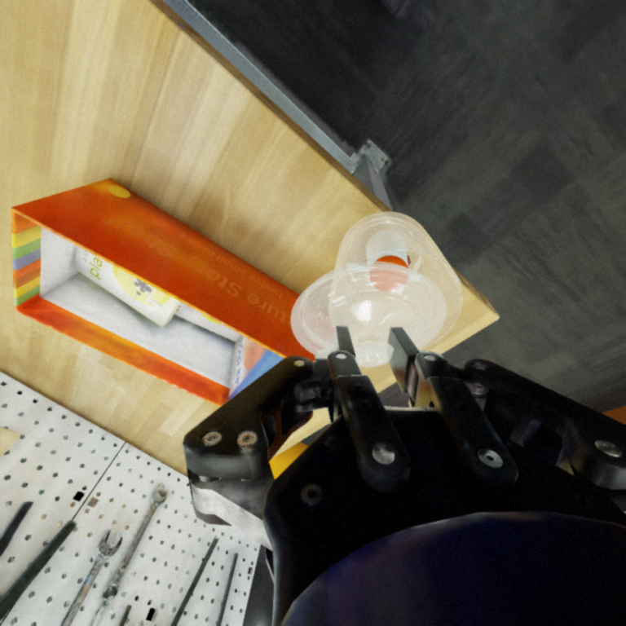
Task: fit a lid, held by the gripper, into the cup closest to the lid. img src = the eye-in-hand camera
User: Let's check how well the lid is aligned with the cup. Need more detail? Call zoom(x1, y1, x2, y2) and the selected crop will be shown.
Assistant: zoom(270, 140, 570, 440)
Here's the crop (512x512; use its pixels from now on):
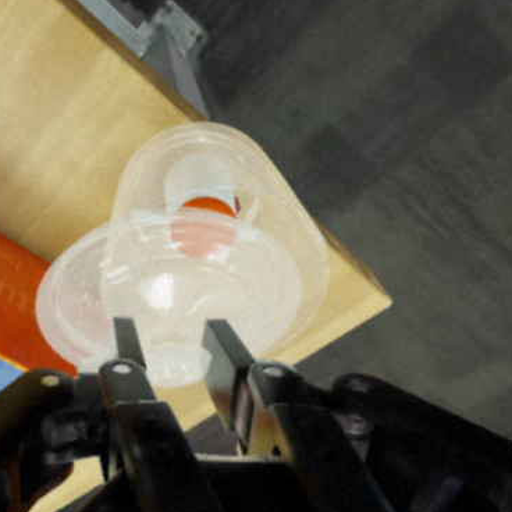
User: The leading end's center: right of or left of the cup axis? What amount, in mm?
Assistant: 18.5 mm left
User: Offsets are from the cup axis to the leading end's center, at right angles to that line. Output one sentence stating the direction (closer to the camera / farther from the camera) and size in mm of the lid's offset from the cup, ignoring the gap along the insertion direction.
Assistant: The lid is 11.0 mm closer to the camera.
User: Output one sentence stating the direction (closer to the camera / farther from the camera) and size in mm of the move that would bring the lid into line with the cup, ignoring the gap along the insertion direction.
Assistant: Move it 11.0 mm farther from the camera.
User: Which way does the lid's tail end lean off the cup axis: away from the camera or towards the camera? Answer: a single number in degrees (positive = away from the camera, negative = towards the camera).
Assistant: 12.9
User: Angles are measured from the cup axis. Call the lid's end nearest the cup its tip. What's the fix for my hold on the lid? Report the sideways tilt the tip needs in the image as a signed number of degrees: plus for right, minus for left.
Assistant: 2.1°
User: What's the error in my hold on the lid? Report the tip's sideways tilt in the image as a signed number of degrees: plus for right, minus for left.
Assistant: -2.1°
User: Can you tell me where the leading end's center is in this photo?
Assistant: [161, 293]
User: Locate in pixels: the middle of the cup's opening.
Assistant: [210, 289]
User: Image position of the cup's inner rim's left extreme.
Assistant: [105, 301]
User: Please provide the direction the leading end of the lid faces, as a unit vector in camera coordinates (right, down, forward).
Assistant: [0.03, -0.75, 0.66]
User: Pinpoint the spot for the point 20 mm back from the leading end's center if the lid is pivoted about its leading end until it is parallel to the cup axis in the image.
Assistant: [163, 328]
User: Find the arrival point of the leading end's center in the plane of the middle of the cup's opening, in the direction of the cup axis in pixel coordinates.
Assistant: [160, 272]
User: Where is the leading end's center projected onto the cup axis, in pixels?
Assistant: [214, 311]
